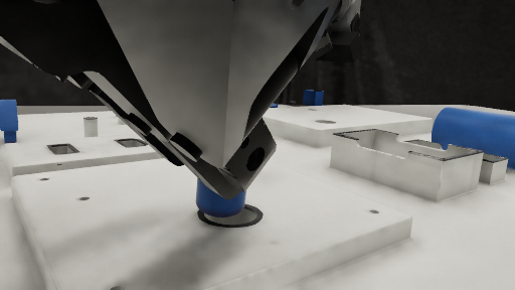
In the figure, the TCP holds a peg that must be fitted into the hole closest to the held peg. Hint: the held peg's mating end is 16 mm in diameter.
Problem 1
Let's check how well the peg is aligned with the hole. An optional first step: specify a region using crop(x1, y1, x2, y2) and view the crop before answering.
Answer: crop(140, 150, 260, 270)
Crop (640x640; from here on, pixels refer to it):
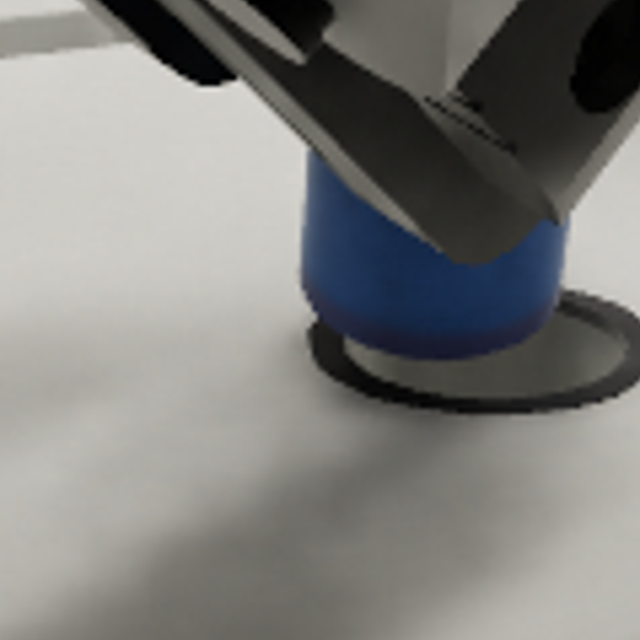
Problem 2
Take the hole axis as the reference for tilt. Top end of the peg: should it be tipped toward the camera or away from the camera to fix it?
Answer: away
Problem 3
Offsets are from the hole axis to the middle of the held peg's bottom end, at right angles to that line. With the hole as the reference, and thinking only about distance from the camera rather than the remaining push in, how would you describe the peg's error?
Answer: Closer to the camera than the target
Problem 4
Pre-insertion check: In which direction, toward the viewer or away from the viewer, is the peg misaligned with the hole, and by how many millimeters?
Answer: Toward the viewer, 1.3 mm
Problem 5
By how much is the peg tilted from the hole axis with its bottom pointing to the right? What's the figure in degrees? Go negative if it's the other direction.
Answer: -4
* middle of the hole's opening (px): [487, 340]
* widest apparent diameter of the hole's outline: 280 px
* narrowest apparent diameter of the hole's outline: 109 px
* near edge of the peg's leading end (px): [422, 366]
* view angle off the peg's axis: 54°
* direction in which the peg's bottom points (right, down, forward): [-0.13, 0.88, 0.46]
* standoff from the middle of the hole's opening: 4.2 mm
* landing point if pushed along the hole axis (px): [427, 347]
